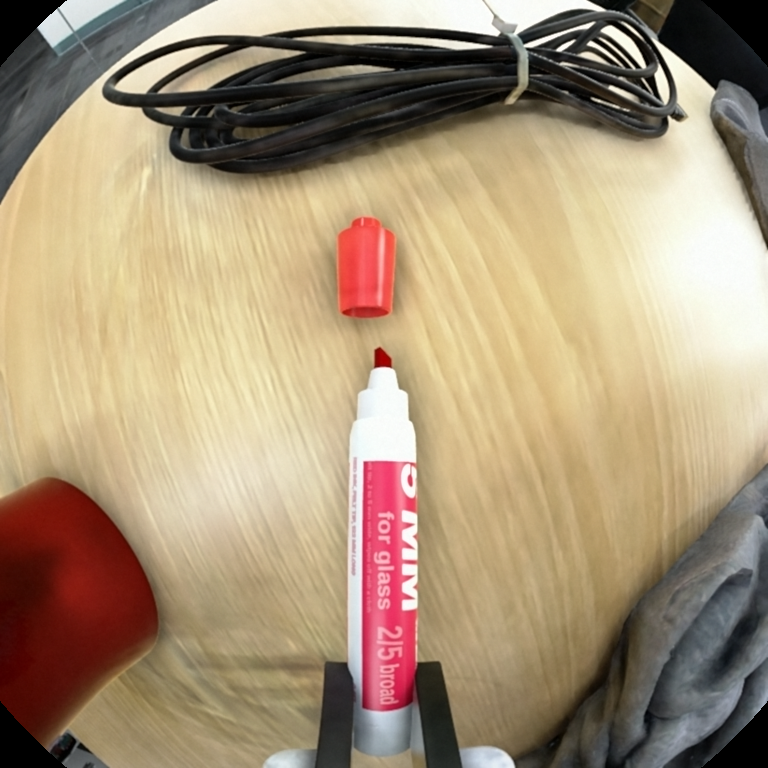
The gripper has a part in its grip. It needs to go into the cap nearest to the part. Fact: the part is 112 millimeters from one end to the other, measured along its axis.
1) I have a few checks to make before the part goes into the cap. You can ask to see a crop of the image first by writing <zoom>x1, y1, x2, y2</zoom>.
<zoom>260, 210, 490, 440</zoom>
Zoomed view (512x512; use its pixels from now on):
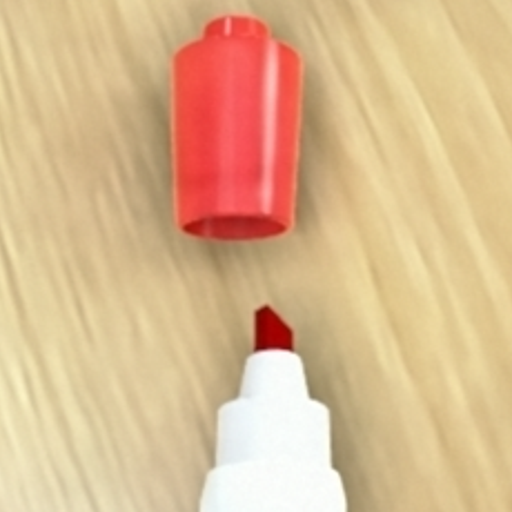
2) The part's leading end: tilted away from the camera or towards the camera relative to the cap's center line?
Away
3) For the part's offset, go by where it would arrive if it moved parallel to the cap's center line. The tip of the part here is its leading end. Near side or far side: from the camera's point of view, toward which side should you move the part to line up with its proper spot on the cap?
Far side
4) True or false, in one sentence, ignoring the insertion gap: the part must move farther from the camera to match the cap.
True, it must move farther from the camera.
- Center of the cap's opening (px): [234, 228]
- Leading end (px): [268, 309]
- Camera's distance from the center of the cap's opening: 9.9 cm
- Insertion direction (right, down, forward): [0.00, -1.00, 0.04]
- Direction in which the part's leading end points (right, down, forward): [0.00, -0.95, 0.32]
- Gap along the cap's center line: 11.0 mm
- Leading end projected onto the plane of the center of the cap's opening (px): [268, 222]
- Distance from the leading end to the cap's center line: 5.2 mm
